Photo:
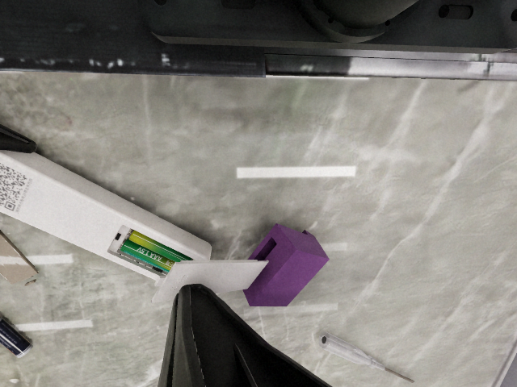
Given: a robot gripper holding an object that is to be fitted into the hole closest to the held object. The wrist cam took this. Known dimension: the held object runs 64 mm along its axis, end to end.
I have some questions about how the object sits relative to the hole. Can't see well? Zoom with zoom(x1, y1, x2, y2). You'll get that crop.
zoom(110, 150, 280, 320)
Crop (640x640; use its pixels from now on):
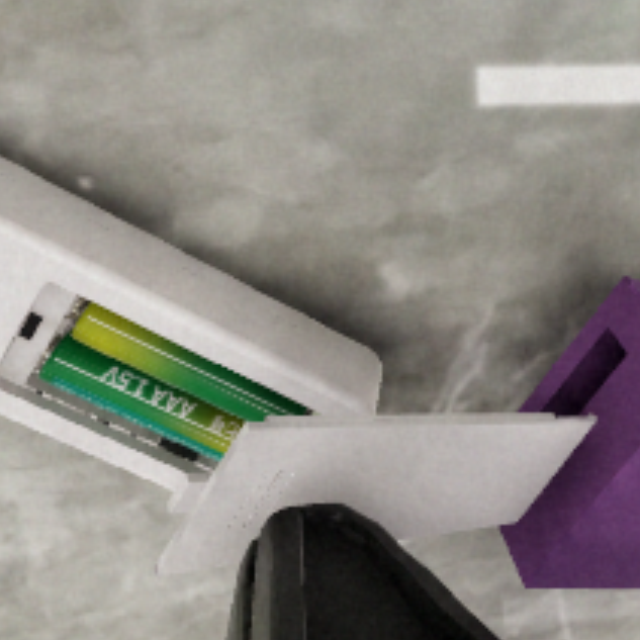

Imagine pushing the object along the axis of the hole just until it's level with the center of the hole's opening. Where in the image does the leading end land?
(569, 470)

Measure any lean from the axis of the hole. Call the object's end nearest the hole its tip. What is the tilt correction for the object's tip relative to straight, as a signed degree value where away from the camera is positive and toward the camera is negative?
-5.2°

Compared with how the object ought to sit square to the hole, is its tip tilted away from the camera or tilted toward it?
Away from the camera

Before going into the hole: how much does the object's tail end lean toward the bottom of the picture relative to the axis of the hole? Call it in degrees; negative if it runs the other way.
7.4

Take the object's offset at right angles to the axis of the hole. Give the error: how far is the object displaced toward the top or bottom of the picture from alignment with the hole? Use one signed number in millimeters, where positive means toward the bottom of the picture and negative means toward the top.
+11.3 mm

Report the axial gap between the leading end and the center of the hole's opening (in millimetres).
2.7

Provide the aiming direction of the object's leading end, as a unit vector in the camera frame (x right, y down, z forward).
[0.65, 0.21, 0.73]

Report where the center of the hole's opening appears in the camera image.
(569, 399)

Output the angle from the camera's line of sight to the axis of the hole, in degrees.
44.8
